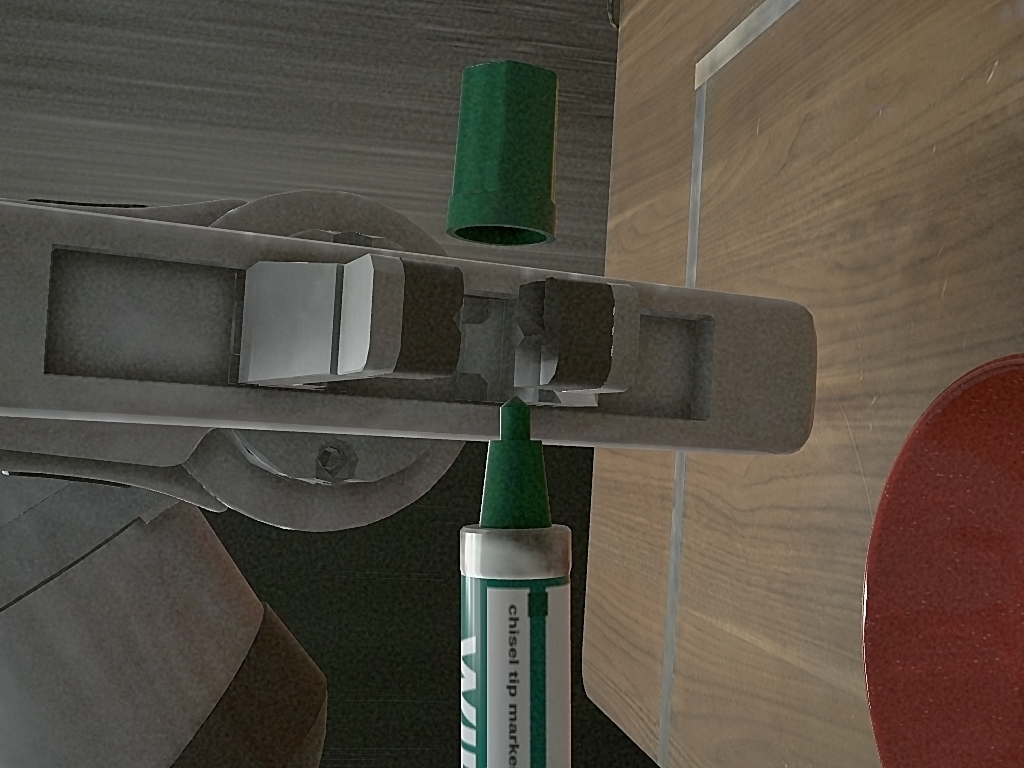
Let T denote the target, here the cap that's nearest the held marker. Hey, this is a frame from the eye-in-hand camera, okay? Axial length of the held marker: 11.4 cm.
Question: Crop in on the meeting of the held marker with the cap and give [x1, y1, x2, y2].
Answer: [320, 140, 810, 630]
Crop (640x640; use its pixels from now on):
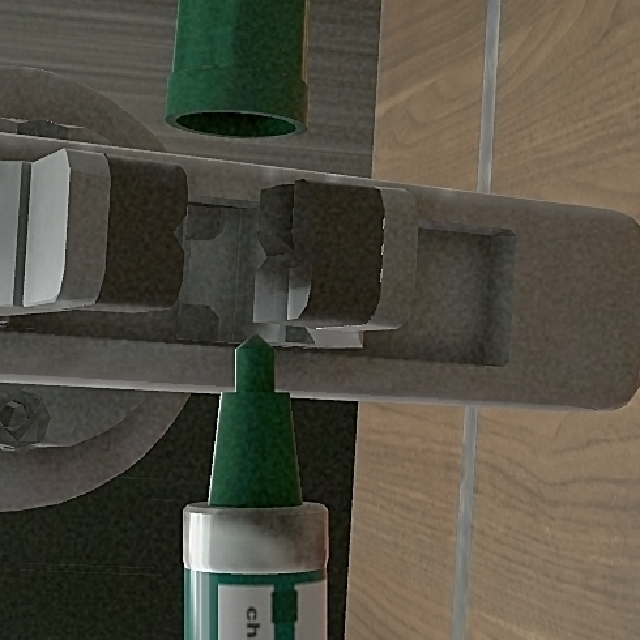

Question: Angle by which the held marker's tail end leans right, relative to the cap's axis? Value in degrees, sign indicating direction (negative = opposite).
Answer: 4

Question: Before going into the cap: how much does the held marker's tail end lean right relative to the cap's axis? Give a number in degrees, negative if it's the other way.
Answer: 4

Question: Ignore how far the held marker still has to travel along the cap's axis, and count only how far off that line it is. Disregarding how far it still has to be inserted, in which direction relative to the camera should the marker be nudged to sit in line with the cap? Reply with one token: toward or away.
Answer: away

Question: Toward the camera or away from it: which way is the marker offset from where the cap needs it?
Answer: Toward

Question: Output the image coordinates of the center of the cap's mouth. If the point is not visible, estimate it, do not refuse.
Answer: [236, 124]

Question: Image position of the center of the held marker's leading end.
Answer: [255, 332]

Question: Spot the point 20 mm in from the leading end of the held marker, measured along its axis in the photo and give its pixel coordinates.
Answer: [255, 504]

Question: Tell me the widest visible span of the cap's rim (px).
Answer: 120

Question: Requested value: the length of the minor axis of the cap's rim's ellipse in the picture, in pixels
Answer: 24

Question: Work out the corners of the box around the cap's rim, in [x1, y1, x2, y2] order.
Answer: [176, 111, 296, 136]

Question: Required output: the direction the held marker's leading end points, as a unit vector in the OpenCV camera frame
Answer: [0.00, -1.00, 0.06]

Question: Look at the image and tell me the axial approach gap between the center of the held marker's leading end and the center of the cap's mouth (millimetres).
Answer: 25.9

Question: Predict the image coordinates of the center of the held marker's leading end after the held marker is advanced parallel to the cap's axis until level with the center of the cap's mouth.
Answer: [268, 113]
